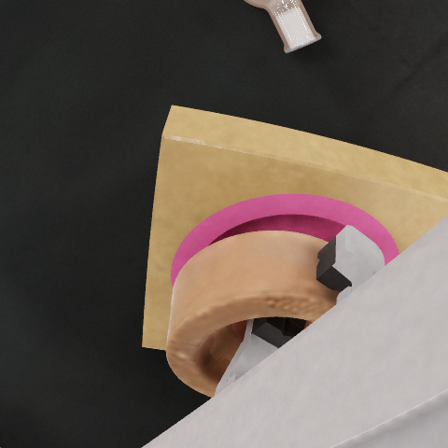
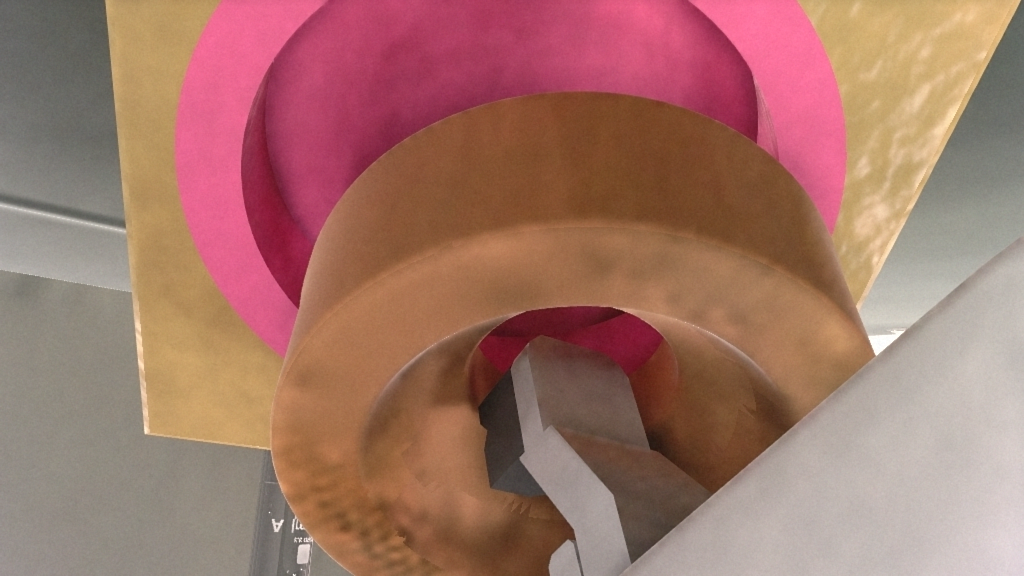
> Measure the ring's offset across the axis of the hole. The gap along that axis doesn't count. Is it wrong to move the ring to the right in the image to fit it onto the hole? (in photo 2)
Yes
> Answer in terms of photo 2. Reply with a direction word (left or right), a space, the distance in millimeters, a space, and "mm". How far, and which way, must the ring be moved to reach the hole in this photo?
left 9.1 mm
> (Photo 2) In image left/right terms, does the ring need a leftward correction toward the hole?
Yes
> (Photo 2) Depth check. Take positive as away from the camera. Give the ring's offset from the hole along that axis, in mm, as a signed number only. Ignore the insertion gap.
+9.7
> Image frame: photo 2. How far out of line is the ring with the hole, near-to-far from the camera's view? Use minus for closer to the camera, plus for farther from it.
+9.7 mm
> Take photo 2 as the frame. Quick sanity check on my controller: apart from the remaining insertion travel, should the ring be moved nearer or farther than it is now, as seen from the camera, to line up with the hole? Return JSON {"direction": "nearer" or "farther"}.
{"direction": "nearer"}
